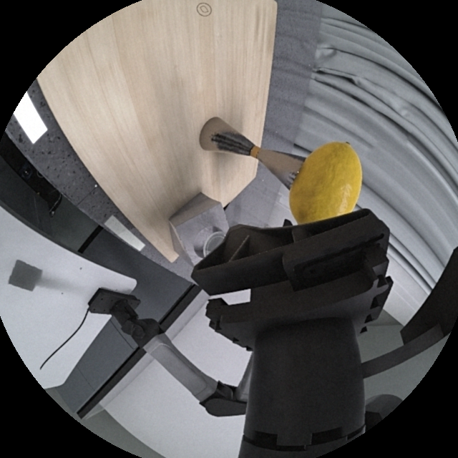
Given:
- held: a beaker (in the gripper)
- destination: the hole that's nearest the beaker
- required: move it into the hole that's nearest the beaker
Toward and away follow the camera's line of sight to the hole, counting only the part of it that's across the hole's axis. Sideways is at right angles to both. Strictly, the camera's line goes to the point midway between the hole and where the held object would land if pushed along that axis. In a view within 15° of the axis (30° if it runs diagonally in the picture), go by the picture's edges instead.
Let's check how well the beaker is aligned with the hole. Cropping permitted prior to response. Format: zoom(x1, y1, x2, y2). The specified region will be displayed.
zoom(170, 190, 270, 290)
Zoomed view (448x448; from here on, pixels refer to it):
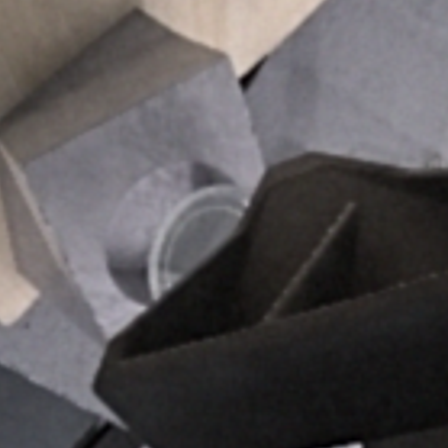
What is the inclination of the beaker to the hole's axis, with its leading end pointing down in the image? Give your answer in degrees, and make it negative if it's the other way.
15.7
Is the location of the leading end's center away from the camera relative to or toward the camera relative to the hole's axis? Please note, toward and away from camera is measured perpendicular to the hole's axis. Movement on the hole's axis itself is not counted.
Toward
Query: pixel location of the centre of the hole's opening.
[179, 238]
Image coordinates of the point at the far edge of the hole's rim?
[224, 279]
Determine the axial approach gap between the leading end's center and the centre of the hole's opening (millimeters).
24.1 mm
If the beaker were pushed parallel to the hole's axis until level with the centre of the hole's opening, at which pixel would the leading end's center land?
[175, 228]
